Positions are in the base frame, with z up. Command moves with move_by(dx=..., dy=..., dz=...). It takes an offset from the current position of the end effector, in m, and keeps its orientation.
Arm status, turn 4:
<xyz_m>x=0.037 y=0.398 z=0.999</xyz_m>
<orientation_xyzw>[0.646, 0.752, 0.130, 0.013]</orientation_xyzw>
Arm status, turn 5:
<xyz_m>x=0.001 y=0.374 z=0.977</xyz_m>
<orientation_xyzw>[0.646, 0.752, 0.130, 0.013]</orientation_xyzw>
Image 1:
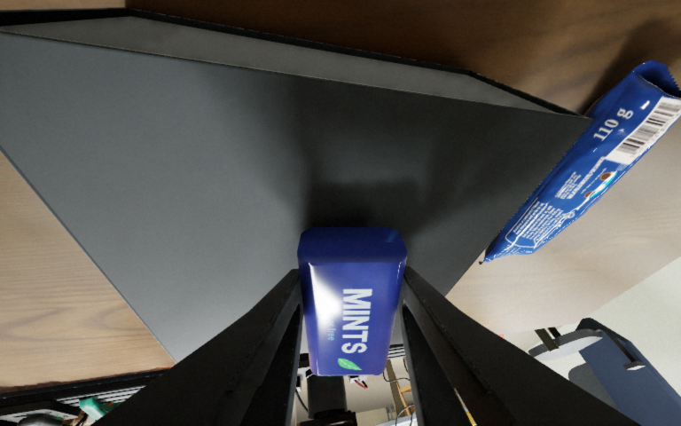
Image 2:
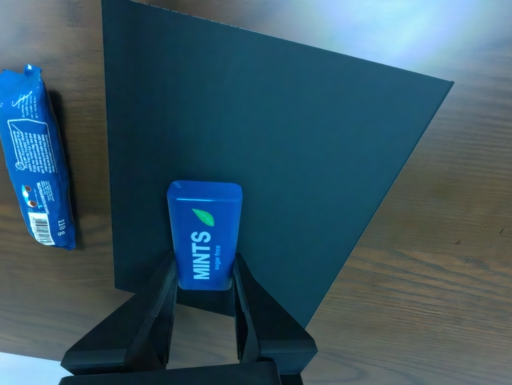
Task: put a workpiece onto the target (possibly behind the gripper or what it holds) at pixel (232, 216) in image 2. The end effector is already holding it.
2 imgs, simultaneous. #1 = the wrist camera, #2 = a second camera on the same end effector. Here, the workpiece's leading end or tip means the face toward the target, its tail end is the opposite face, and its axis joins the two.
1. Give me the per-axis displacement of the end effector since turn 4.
x=-0.036 y=-0.024 z=-0.022
